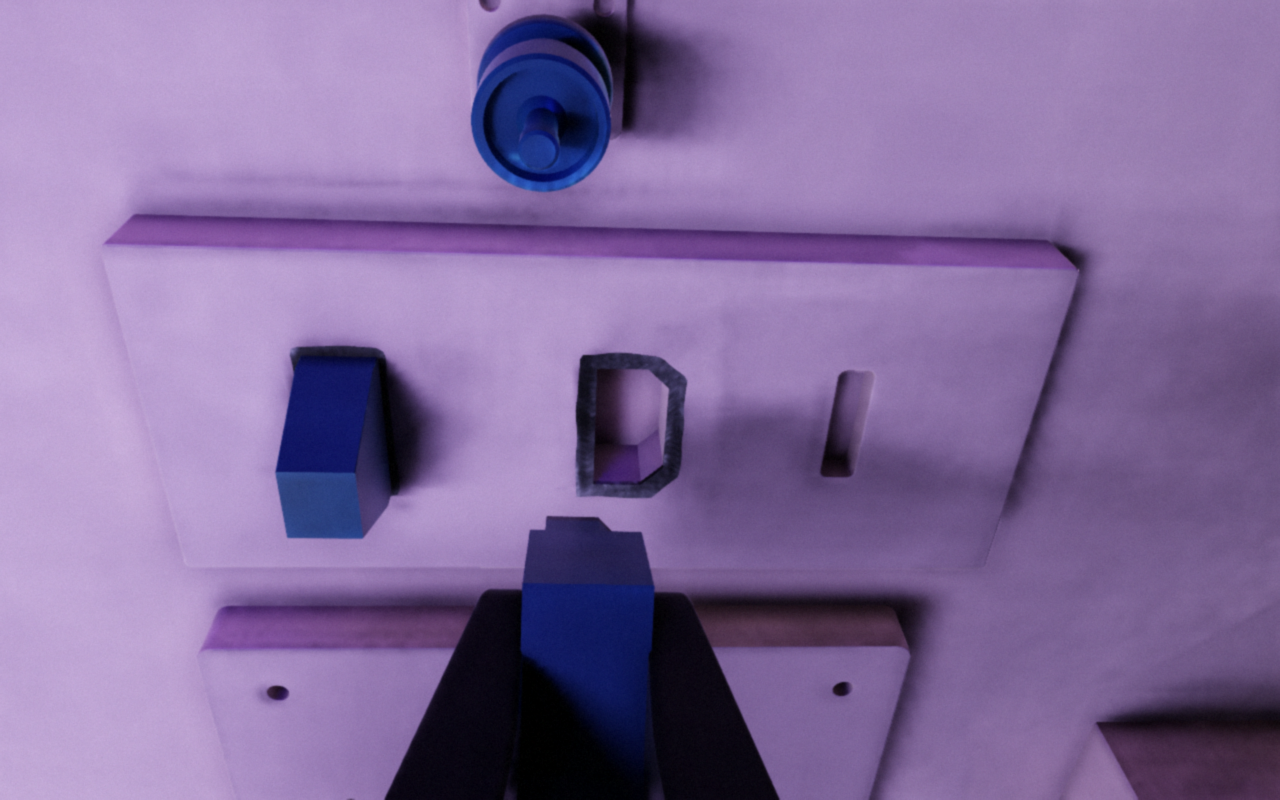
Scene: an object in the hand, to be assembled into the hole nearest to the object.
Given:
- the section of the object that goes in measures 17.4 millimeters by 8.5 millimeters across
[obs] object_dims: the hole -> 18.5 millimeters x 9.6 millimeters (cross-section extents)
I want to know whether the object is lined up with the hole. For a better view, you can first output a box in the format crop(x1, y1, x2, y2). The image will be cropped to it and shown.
crop(250, 120, 930, 800)
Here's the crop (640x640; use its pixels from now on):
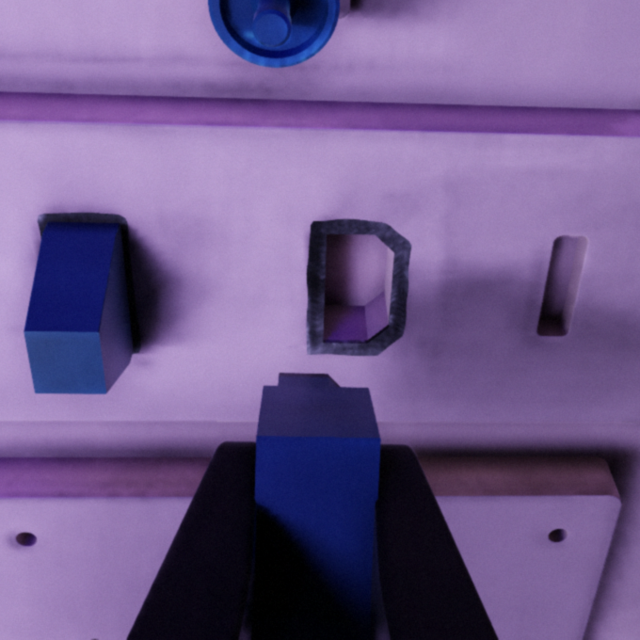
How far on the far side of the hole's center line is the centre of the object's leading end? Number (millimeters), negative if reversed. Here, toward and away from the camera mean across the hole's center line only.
5.4
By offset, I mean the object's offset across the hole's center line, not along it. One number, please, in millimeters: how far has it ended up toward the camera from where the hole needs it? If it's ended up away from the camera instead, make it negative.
-5.4 mm
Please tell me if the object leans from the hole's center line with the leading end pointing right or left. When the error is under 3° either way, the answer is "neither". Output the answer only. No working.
neither
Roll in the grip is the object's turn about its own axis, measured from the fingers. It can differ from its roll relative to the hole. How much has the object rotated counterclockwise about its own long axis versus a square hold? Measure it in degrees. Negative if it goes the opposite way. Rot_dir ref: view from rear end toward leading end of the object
0
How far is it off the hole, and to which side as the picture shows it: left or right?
6.8 mm to the left
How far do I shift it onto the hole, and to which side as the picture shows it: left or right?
6.8 mm to the right
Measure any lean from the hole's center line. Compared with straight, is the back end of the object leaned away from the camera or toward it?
Toward the camera
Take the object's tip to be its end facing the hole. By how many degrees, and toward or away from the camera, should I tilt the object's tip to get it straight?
23 degrees, toward the camera.
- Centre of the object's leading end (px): [312, 442]
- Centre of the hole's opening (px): [358, 291]
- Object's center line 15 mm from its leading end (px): [313, 495]
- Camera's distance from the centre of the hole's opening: 12.7 cm
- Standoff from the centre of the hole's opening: 24.2 mm
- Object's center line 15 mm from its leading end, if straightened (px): [312, 541]
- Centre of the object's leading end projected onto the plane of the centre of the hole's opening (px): [311, 323]
